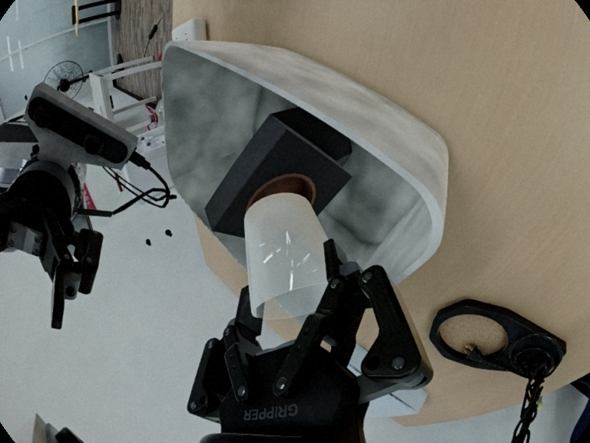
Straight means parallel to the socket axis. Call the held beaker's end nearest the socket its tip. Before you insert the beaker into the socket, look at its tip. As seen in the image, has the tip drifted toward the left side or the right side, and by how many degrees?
The right side, 14 degrees
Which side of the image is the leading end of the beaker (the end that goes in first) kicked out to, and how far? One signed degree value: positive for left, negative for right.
-14°
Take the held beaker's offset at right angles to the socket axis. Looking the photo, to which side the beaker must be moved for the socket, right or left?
Right
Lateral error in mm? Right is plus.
-7.9 mm
